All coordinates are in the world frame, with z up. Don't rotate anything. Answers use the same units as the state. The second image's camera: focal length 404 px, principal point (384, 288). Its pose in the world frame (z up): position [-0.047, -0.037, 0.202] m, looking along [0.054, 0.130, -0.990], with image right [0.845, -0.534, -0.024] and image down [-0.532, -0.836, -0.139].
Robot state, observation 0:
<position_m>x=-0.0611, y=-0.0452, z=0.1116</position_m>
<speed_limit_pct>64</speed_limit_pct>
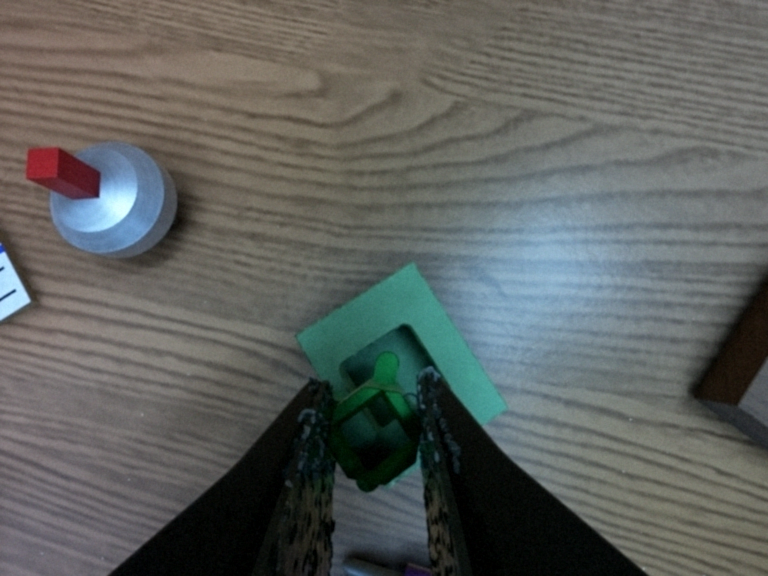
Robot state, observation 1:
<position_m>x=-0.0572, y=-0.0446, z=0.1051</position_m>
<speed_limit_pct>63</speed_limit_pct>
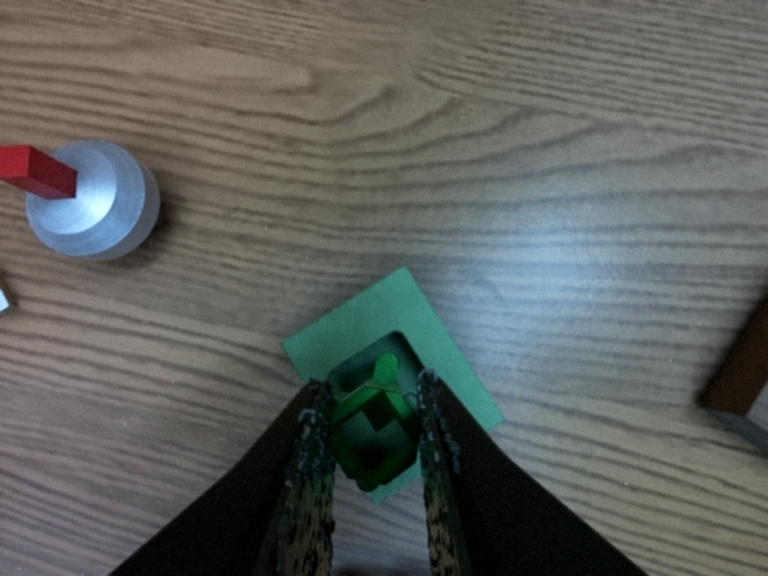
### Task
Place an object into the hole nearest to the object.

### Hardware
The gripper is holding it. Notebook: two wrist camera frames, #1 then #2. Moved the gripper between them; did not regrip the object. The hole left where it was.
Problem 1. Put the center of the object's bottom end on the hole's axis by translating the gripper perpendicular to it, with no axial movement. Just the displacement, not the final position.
x=0.0040, y=0.0038, z=0.0000
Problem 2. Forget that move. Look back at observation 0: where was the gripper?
x=-0.0611, y=-0.0452, z=0.1116
